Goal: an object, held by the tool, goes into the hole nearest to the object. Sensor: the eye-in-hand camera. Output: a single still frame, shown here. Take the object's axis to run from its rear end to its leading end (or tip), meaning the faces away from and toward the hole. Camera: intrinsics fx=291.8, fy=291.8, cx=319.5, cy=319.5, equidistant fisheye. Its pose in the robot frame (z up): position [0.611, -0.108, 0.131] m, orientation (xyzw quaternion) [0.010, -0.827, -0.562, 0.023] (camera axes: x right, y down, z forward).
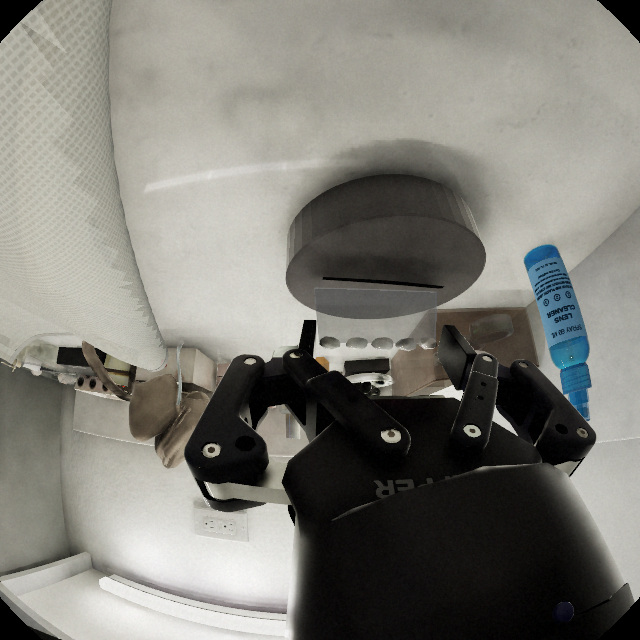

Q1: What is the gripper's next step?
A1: Tilt the object's rear end 2° to the right and 8° toward the viewer, pivoting on its leading end. Move the object 5.4 mm to the right. Then guide it straight in.
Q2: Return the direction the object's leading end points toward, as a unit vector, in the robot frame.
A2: [0.00, -0.14, -0.99]
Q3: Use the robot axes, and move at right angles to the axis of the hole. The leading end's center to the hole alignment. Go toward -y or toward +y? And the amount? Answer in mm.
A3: 1.5 mm -y
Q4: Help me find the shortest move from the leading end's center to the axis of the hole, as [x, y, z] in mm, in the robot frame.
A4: [-5.2, -1.5, 0.0]
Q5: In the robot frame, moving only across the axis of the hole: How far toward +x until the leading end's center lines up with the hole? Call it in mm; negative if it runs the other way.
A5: -5.2
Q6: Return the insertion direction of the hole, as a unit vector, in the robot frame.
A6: [0.00, 0.00, -1.00]
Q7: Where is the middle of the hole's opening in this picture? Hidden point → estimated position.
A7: (388, 282)
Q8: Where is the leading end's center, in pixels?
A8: (379, 289)
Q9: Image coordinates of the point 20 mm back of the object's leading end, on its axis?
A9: (382, 323)
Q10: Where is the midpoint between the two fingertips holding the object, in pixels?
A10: (377, 330)
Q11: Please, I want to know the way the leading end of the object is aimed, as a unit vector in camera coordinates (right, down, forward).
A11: [-0.02, -0.97, 0.23]
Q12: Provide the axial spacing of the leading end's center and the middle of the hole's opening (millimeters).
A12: 3.8
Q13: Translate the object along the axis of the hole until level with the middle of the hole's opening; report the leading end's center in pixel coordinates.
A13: (378, 283)
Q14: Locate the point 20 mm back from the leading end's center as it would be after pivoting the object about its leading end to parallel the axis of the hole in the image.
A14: (383, 321)
